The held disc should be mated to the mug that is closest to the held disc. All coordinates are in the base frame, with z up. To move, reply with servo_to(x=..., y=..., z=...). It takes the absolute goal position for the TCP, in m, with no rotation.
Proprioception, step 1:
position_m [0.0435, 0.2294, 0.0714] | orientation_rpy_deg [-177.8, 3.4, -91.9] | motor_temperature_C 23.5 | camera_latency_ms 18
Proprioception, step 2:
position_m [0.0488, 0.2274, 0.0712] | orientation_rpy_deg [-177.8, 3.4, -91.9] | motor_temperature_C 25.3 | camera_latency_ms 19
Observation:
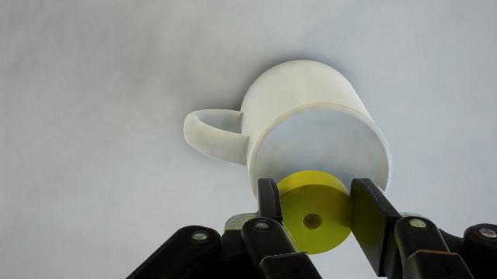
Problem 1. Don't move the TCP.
servo_to(x=0.0488, y=0.2274, z=0.0712)
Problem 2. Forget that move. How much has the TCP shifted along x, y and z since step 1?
[0.0053, -0.0020, -0.0002]
